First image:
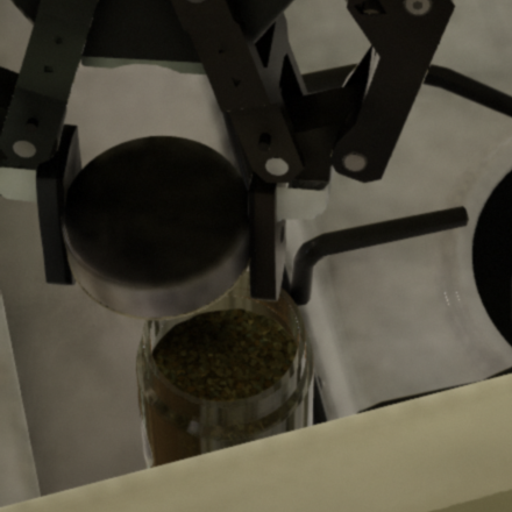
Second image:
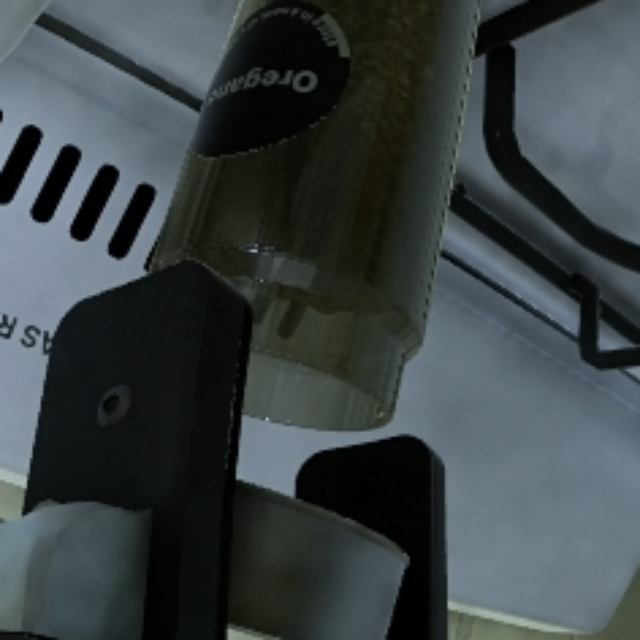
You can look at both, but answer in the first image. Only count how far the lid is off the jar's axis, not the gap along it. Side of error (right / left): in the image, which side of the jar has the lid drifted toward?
Left
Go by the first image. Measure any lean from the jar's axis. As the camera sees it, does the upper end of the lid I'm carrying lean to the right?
No
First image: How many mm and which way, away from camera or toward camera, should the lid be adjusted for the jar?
15 mm toward the camera.
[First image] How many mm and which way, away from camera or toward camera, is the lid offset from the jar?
15 mm away from the camera.
